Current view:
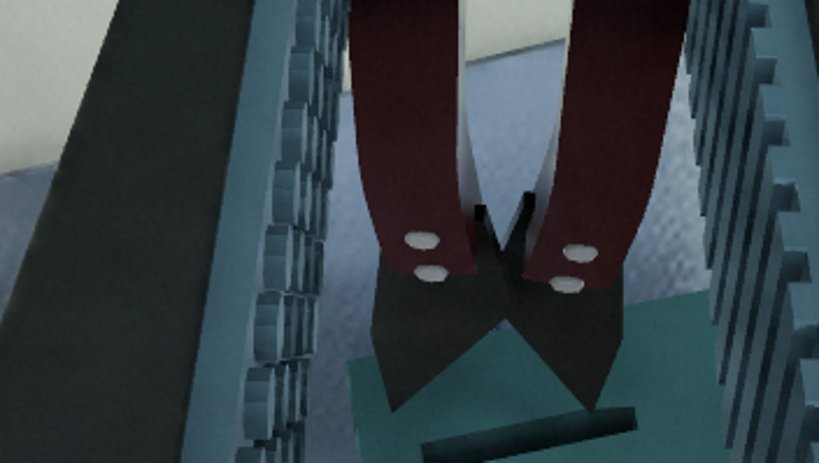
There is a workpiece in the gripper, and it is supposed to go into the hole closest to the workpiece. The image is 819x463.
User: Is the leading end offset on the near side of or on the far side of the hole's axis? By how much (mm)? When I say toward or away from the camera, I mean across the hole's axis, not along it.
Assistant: Near side, 1.7 mm

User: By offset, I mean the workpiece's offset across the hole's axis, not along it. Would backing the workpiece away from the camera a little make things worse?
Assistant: No

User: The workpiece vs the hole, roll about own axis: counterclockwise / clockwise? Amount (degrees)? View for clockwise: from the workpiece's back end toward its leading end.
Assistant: Clockwise, 10°

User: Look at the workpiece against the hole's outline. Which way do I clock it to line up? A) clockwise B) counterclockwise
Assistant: B

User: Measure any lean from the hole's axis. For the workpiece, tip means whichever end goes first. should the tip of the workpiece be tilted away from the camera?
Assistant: no

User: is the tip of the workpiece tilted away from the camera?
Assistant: yes

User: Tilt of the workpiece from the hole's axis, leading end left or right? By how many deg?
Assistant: Left, 4°

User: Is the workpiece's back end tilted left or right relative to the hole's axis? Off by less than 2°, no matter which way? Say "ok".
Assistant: Right

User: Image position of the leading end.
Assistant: [492, 407]

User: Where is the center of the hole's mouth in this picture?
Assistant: [529, 436]

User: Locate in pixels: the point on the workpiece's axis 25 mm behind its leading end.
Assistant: [497, 317]

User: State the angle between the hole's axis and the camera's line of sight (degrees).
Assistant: 22°

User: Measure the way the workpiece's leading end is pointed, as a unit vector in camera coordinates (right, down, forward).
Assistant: [-0.03, 0.56, 0.83]

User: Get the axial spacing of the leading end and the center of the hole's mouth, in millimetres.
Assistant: 13.7 mm

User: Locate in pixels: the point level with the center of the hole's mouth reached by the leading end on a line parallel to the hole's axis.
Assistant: [498, 454]
